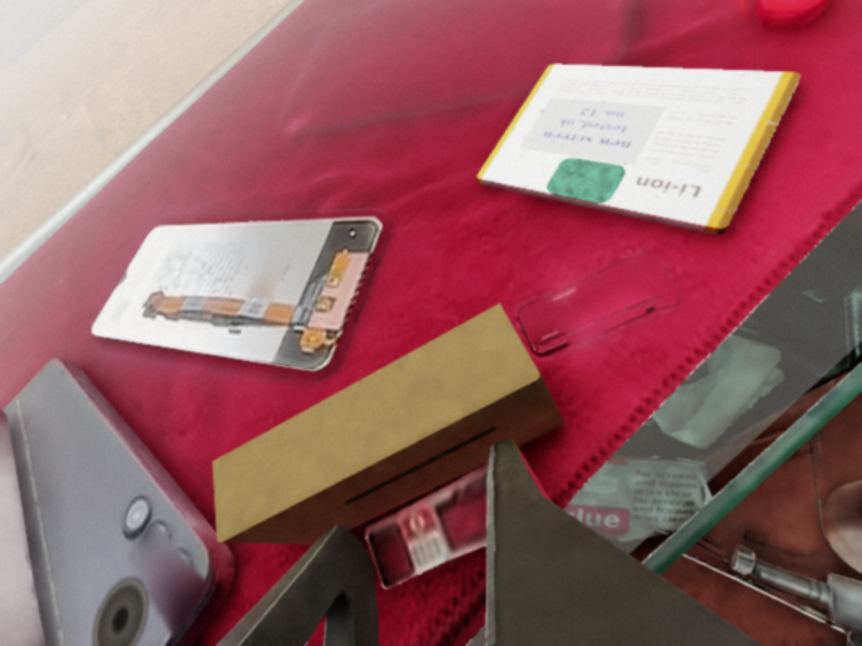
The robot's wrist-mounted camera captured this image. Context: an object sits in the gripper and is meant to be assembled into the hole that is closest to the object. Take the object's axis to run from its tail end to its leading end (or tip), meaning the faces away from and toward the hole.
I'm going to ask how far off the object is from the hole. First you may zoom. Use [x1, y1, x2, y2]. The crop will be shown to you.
[280, 310, 540, 570]
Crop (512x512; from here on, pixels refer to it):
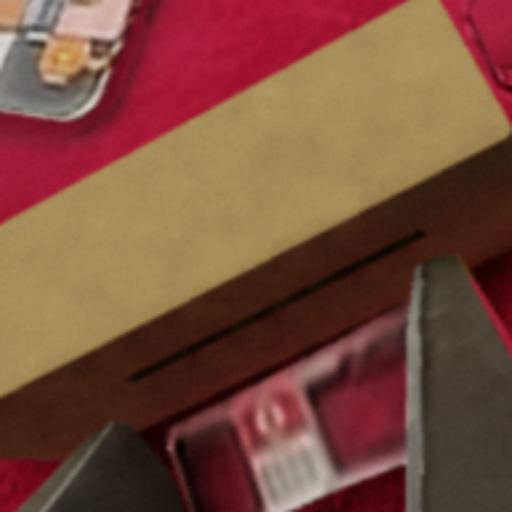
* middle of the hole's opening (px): (270, 309)
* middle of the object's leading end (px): (291, 359)
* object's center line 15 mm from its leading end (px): (342, 484)
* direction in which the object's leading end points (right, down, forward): [-0.40, -0.83, 0.39]
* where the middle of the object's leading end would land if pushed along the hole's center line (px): (274, 308)
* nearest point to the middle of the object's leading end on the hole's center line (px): (287, 360)
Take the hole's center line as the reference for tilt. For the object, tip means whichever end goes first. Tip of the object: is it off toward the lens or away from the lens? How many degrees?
Toward the lens, 10°
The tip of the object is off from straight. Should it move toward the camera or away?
away
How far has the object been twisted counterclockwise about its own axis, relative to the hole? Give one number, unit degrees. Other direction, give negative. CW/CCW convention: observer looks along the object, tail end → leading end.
11
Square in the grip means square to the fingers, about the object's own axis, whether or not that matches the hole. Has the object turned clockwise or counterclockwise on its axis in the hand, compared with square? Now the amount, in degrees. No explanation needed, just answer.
counterclockwise, 10°
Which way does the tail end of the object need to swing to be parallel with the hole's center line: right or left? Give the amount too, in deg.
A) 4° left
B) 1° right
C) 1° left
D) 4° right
A
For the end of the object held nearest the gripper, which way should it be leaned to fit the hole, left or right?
left
